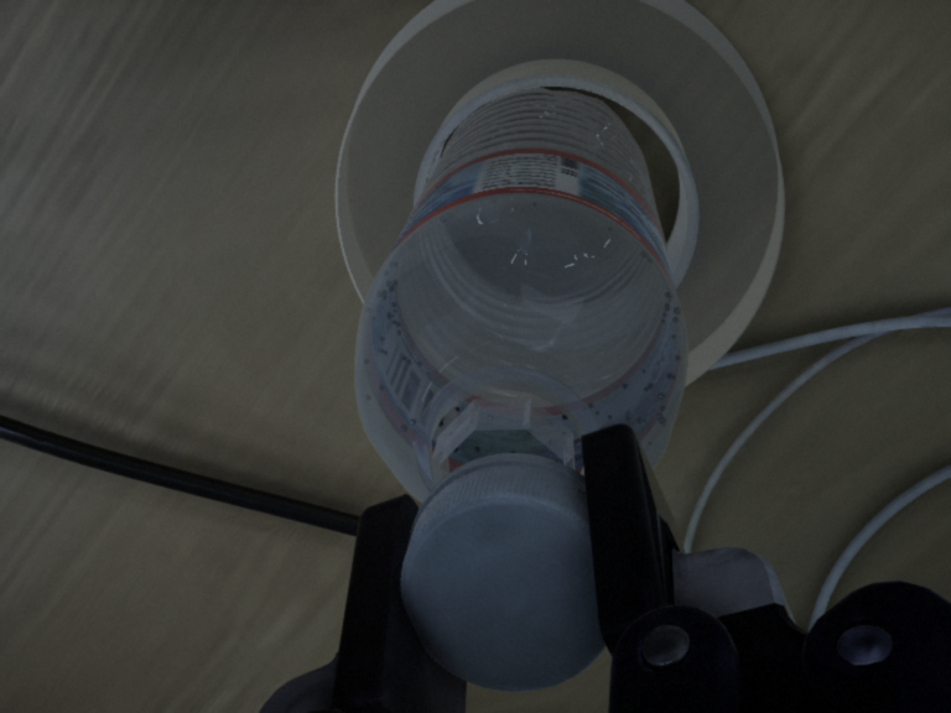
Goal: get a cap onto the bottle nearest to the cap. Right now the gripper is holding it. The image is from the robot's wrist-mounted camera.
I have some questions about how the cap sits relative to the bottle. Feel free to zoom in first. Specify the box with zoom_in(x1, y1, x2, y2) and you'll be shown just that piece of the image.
zoom_in(250, 260, 680, 690)
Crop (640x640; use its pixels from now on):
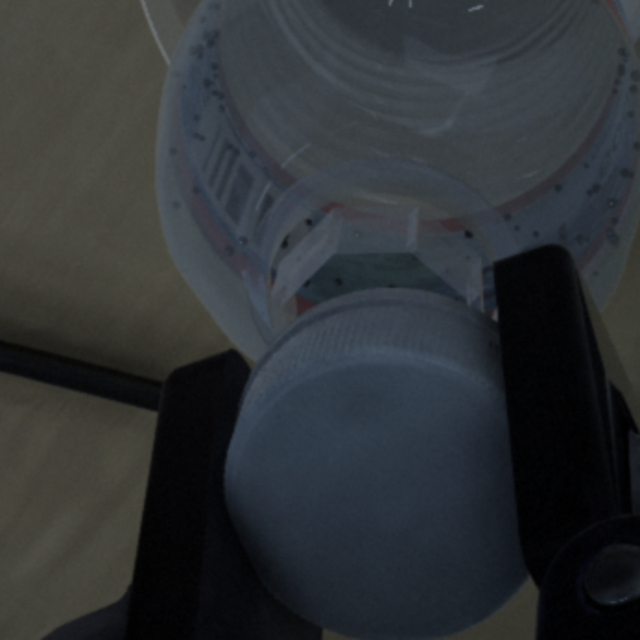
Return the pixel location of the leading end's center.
[398, 437]
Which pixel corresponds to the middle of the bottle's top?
[377, 335]
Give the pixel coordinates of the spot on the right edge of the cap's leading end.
[560, 461]
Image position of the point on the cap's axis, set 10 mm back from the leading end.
[387, 491]
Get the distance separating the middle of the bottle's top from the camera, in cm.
17.5 cm
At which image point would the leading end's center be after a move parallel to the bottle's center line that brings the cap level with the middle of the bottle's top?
[412, 301]
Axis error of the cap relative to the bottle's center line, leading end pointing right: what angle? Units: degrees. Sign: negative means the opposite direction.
2.9
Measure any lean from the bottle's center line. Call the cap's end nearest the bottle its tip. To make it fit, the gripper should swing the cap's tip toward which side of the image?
Left
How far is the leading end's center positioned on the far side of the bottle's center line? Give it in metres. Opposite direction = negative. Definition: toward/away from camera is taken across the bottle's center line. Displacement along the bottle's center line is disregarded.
-0.0044
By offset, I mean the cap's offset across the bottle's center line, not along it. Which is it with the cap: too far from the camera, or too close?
Too close to the camera, 4.4 mm.
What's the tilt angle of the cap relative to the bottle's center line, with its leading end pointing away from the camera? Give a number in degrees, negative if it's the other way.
5.9
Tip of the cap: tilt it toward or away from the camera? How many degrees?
Toward, 5.9°
